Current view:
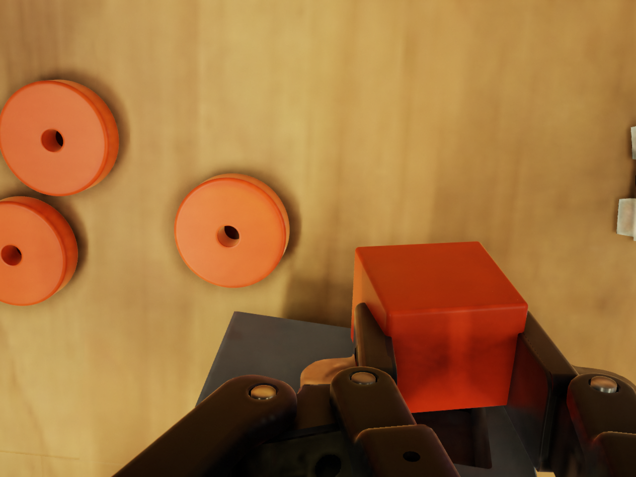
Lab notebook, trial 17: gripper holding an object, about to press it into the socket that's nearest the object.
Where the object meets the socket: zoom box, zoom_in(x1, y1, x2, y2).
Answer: zoom_in(230, 187, 520, 477)
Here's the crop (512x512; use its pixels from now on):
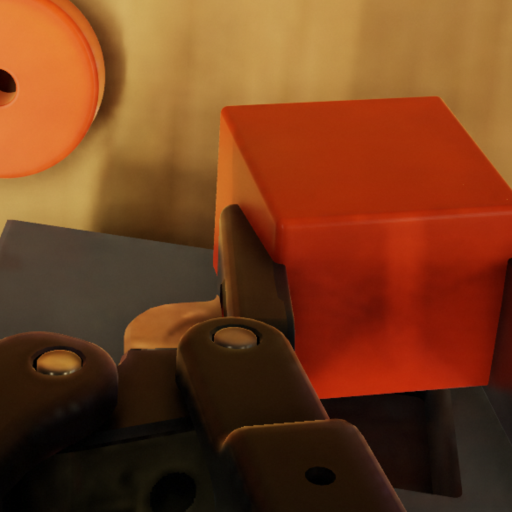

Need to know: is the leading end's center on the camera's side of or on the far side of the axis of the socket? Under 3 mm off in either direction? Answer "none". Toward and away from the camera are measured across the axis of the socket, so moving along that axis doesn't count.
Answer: Far side

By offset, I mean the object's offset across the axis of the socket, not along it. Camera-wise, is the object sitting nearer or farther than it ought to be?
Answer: farther

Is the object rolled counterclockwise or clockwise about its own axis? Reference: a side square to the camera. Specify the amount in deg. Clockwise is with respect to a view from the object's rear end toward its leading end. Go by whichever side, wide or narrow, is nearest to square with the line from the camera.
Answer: 20.6 degrees counterclockwise

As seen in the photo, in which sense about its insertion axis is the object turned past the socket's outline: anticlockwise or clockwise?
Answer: anticlockwise

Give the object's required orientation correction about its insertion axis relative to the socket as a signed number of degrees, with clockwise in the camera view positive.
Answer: 15.1°

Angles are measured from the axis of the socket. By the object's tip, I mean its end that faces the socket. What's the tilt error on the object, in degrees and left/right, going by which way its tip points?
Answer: 4.8° right

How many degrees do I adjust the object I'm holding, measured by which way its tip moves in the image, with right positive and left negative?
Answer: -4.8°

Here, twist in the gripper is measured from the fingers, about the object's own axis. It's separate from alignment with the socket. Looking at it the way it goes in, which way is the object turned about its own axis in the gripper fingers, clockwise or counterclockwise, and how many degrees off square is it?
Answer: 9.3° counterclockwise

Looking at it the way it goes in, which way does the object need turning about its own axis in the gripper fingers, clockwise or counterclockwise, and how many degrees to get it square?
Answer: 9.3° clockwise

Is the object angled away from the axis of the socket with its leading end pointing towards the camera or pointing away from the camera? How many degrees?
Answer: 1.2 degrees towards

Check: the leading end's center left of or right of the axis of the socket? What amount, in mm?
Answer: 0 mm

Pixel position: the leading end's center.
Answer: (346, 321)

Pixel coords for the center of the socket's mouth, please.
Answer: (330, 387)

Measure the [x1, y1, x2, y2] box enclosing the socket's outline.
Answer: [198, 295, 467, 499]

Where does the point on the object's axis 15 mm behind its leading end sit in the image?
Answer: (356, 234)

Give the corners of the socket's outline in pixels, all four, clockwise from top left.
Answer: (217, 295), (441, 329), (467, 499), (198, 456)

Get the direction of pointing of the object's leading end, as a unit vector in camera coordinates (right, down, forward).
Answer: [-0.02, 0.90, 0.43]

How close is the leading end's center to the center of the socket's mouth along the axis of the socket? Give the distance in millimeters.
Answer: 9 mm

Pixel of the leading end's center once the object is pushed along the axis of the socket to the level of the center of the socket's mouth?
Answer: (335, 370)
